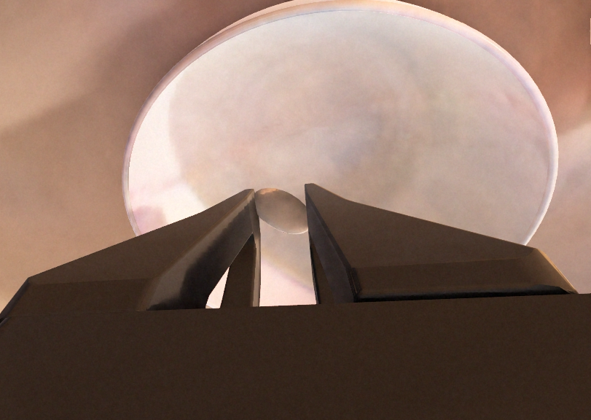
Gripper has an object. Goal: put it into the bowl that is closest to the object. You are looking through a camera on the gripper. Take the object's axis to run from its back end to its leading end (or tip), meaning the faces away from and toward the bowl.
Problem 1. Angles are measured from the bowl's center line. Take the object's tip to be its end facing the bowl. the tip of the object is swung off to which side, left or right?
left
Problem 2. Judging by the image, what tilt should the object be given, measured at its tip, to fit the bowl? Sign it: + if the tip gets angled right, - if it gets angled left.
7°
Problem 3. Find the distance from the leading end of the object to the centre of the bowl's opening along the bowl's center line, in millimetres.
3.3
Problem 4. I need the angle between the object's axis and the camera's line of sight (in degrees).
39
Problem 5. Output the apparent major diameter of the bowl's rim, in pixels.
419
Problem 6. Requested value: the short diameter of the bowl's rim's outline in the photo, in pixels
317
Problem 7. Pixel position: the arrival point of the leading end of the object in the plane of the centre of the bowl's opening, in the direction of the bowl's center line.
[282, 202]
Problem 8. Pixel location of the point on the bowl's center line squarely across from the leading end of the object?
[318, 225]
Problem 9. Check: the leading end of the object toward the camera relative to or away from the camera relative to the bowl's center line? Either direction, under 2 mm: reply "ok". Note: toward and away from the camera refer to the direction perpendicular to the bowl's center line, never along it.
toward
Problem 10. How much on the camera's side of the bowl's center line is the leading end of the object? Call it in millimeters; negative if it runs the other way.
6.2
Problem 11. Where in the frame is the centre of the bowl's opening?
[318, 218]
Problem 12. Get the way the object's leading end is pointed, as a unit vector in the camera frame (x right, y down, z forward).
[0.03, -0.63, 0.78]
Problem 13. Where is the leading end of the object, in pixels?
[282, 209]
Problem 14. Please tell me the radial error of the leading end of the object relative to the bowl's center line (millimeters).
12.0
